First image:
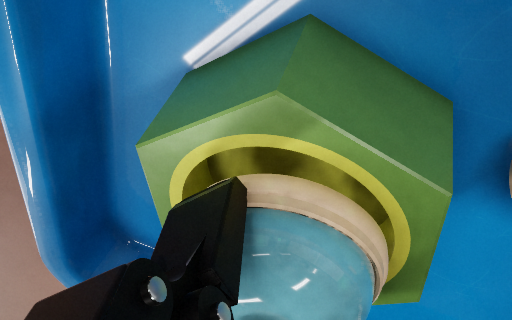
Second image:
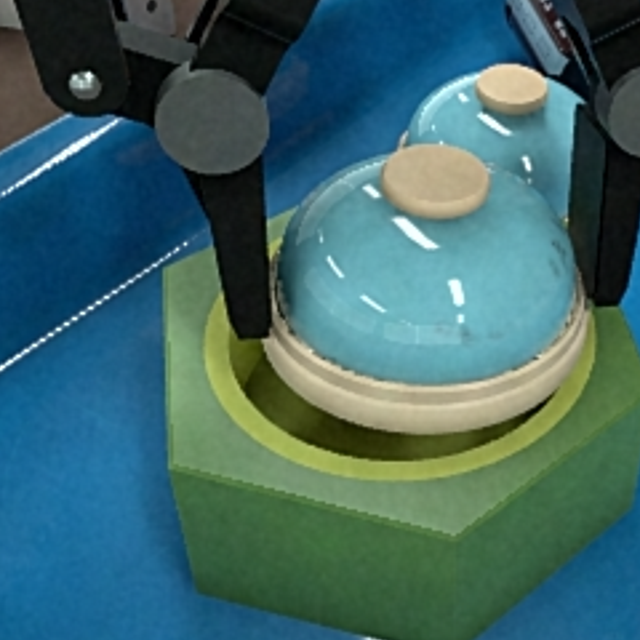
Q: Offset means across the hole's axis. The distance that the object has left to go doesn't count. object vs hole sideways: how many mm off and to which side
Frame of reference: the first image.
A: 1.8 mm, right
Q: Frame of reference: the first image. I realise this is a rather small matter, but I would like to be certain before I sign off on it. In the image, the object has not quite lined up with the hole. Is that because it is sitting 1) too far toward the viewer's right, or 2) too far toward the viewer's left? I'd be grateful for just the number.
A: 1
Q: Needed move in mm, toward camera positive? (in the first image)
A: 3.8 mm
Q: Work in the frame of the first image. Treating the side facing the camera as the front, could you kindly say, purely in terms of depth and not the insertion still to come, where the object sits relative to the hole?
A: Behind it
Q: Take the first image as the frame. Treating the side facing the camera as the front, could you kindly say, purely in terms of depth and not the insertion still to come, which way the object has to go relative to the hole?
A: Toward the front
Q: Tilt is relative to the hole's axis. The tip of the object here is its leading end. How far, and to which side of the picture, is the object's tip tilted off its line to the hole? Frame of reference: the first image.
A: 4° to the left
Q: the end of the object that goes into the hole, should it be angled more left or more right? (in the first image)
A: right
